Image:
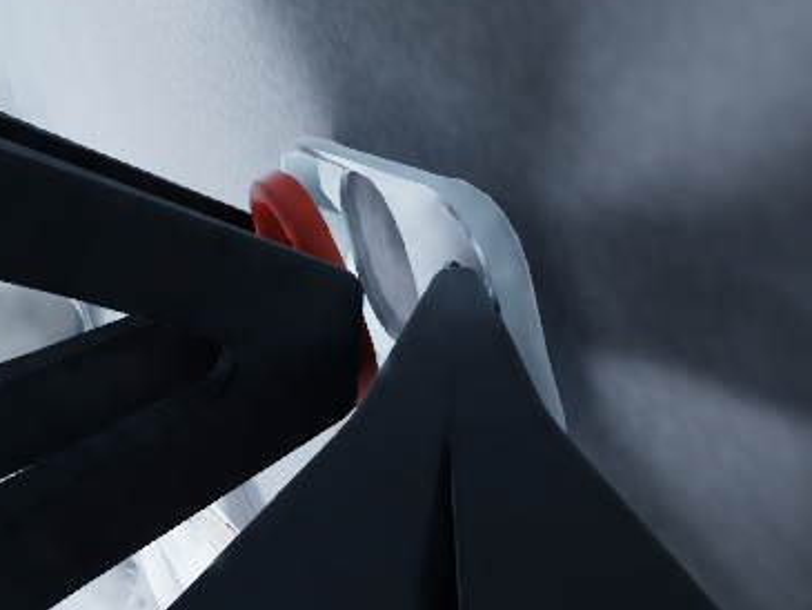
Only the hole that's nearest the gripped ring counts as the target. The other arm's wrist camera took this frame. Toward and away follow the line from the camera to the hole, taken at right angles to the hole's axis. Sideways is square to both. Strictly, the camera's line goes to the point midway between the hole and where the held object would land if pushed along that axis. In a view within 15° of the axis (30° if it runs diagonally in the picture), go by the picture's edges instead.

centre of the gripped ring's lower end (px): [327, 279]
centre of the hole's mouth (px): [391, 300]
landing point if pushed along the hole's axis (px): [373, 257]
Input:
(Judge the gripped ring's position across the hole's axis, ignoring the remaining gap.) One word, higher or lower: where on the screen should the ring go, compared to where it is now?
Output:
lower
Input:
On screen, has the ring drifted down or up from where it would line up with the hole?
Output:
Up
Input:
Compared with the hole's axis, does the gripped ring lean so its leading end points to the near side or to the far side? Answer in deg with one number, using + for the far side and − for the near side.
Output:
-5
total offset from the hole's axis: 5 mm
